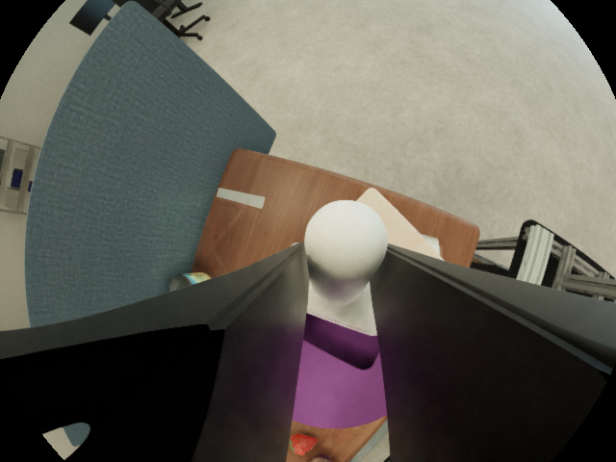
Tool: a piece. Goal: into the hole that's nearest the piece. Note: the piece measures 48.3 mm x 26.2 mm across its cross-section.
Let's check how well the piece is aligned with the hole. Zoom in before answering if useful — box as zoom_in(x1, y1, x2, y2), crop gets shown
zoom_in(190, 100, 510, 420)
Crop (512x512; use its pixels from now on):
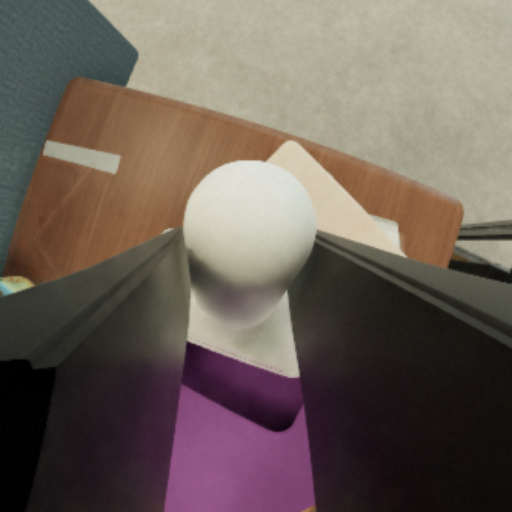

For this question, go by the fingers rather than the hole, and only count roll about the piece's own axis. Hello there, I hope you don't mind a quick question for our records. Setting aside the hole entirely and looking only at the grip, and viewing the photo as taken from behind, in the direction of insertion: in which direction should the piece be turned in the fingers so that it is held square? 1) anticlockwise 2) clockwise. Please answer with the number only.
1

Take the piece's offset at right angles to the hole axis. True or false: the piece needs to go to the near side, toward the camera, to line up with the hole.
True

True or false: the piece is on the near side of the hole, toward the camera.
False

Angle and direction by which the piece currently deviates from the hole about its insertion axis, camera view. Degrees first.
8° counterclockwise

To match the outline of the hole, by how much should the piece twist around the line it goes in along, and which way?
Clockwise, 8°.

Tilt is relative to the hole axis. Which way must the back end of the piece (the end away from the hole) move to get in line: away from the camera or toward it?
Away from the camera

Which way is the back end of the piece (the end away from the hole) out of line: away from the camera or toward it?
Toward it

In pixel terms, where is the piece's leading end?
(231, 305)

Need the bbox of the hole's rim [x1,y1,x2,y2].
[134, 282, 330, 437]

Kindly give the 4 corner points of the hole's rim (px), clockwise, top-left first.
(182, 282), (330, 347), (285, 437), (134, 355)

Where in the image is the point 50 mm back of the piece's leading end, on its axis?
(253, 209)

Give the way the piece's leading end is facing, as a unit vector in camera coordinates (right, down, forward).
[0.04, 0.50, 0.87]

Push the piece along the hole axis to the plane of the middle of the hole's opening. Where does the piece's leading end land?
(237, 323)

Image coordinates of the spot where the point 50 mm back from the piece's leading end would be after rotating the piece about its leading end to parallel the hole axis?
(185, 173)
